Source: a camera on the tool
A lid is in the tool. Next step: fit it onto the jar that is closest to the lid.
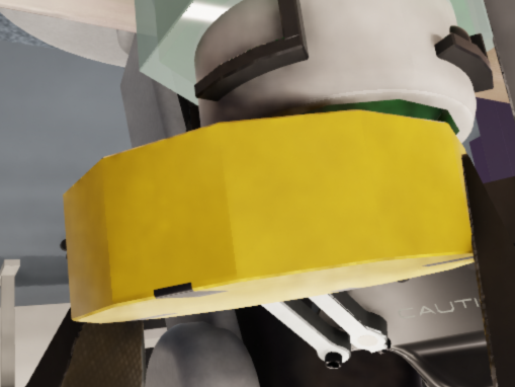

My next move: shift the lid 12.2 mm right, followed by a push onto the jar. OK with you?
Not yet. Swing the lid's tail end 5° to the near side, pivoting on its leading end. Then make that move, and slide it straight on.
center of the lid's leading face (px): (274, 182)
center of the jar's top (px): (343, 153)
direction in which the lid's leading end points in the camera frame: [-0.16, -0.97, 0.20]
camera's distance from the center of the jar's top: 9.8 cm
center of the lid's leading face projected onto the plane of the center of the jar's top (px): (271, 162)
